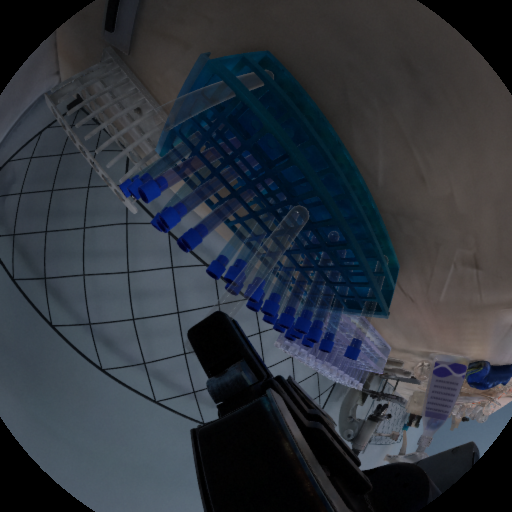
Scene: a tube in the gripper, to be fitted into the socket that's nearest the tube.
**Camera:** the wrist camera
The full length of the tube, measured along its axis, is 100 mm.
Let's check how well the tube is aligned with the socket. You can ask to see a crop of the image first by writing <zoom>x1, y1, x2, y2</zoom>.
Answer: <zoom>230, 150, 370, 290</zoom>
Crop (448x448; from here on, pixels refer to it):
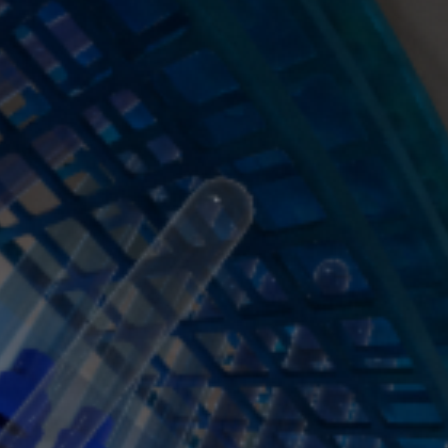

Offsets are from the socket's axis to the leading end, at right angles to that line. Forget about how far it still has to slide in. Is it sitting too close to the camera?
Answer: Yes

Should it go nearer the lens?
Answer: No

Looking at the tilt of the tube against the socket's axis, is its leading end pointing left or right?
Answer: Right

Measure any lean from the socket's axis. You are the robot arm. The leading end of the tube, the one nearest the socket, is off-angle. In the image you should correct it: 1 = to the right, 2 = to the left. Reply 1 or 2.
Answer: 2

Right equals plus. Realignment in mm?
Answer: 6.0 mm

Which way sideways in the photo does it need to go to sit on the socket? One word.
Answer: right

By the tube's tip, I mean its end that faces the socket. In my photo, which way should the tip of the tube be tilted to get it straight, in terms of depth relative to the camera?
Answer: Away from the camera

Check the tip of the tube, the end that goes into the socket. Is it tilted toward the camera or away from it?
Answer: Toward the camera

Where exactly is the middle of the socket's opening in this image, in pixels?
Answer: [269, 196]

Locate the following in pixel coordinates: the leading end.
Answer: [237, 188]

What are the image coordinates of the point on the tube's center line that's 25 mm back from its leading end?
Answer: [161, 286]

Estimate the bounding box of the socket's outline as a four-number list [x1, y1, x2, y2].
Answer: [209, 147, 331, 238]

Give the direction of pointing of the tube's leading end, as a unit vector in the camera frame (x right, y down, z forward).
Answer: [0.61, -0.76, 0.24]

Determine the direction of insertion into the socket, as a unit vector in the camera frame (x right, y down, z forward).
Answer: [0.51, -0.75, 0.42]

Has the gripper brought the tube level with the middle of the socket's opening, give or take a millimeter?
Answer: No

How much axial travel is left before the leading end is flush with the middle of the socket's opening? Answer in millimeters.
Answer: 5.9 mm

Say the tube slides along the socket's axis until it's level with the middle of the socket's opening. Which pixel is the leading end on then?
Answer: [249, 169]
